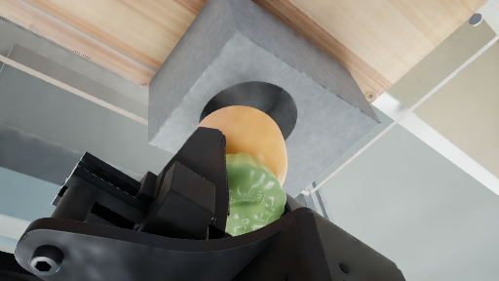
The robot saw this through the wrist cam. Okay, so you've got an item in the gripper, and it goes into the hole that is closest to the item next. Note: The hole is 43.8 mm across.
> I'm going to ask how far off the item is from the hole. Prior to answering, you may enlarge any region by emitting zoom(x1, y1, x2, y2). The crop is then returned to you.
zoom(100, 20, 350, 270)
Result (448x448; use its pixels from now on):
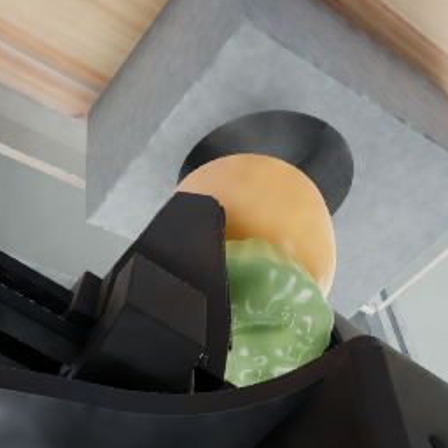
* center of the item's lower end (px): [246, 227]
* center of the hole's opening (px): [267, 185]
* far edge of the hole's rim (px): [280, 245]
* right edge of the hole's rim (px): [354, 164]
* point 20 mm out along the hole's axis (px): [282, 242]
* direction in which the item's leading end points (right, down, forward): [-0.03, -0.48, 0.88]
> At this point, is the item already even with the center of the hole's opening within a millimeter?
no
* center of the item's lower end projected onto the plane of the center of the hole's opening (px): [237, 186]
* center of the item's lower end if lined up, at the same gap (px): [277, 225]
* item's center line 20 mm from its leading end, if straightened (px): [260, 292]
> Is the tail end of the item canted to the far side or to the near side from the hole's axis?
near side
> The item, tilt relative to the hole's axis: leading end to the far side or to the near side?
far side
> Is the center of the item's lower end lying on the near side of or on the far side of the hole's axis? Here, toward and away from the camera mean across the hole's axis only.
near side
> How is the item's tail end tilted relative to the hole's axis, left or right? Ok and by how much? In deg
left, 5°
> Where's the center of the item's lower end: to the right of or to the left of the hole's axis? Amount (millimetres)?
left, 7 mm
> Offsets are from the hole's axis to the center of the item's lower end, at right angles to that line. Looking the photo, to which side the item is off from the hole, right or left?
Left
